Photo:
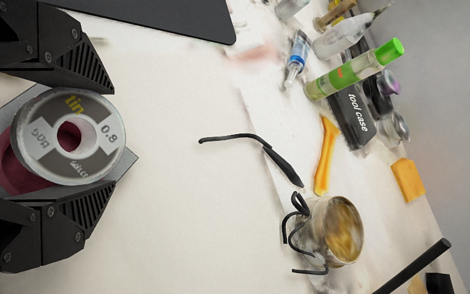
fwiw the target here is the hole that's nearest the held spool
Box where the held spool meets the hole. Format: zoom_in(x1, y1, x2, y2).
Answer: zoom_in(0, 30, 210, 240)
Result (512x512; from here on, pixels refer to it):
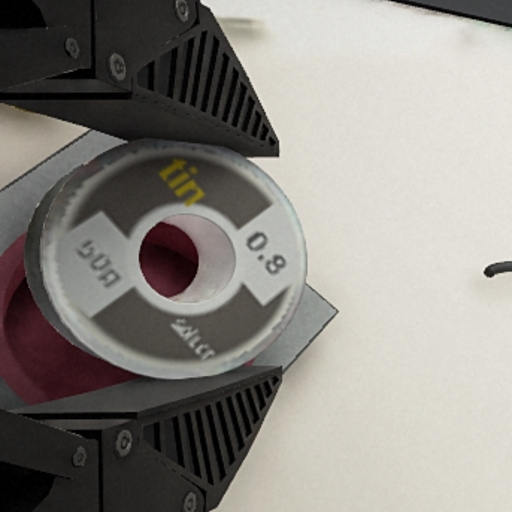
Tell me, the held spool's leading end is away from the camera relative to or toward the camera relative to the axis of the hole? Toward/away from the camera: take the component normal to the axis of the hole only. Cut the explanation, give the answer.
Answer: away
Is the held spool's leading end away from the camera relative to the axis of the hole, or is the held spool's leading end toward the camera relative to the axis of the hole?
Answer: away
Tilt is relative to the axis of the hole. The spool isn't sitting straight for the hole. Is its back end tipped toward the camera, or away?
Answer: Toward
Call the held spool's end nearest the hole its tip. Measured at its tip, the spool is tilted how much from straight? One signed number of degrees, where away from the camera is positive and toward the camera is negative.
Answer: +16°
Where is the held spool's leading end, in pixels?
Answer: (156, 260)
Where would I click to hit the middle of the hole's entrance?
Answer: (134, 314)
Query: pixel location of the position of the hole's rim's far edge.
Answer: (175, 224)
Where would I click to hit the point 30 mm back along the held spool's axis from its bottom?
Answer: (189, 261)
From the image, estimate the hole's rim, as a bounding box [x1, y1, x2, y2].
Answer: [2, 216, 246, 419]
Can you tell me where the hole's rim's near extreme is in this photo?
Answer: (88, 416)
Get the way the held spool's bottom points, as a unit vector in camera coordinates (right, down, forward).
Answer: [-0.67, -0.04, 0.74]
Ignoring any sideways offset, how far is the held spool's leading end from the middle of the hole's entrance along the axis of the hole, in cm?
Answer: 1.6 cm
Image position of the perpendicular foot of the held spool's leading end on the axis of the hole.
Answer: (142, 297)
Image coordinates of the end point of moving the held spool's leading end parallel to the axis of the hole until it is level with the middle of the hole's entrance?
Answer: (147, 278)
